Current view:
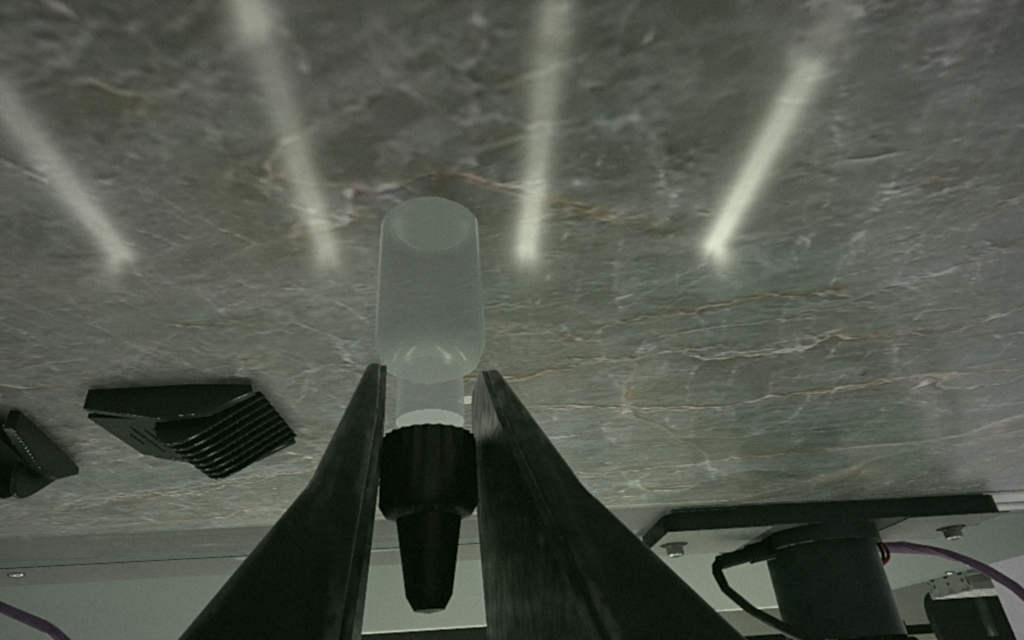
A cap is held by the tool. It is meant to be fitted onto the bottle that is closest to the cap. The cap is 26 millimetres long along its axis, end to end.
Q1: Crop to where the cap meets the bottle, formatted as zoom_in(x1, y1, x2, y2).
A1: zoom_in(280, 270, 650, 640)
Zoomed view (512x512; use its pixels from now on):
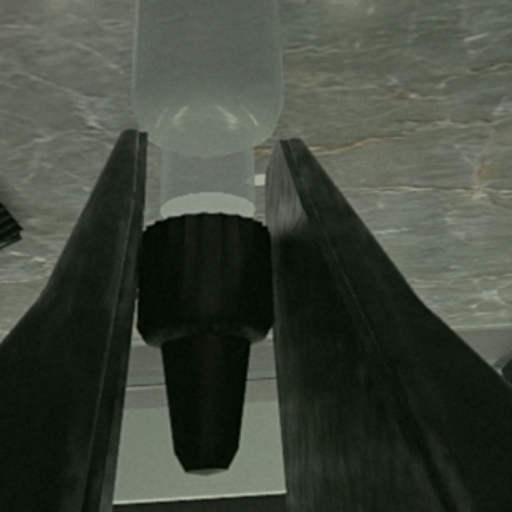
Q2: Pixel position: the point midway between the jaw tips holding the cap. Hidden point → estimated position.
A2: (211, 119)
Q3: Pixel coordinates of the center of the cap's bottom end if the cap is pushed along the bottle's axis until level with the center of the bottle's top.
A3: (206, 201)
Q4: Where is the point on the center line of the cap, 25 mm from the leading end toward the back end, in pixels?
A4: (206, 466)
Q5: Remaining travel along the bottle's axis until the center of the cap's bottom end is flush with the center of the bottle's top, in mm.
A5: 4 mm
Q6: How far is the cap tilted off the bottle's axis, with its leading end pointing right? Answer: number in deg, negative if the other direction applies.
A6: 0
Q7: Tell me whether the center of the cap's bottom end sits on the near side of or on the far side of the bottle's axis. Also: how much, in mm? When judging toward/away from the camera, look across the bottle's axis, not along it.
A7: Near side, 3 mm
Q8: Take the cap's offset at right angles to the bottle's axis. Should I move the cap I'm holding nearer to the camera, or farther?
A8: I should move it farther.
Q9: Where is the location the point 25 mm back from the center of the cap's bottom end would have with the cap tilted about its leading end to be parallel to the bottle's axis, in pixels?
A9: (204, 466)
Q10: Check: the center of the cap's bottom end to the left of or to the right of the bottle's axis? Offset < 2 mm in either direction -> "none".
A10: none
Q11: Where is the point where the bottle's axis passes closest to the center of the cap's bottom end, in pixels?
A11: (207, 244)
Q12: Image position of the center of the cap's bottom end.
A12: (205, 234)
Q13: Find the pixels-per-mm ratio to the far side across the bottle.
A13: 3.1
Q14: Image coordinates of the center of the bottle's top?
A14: (207, 211)
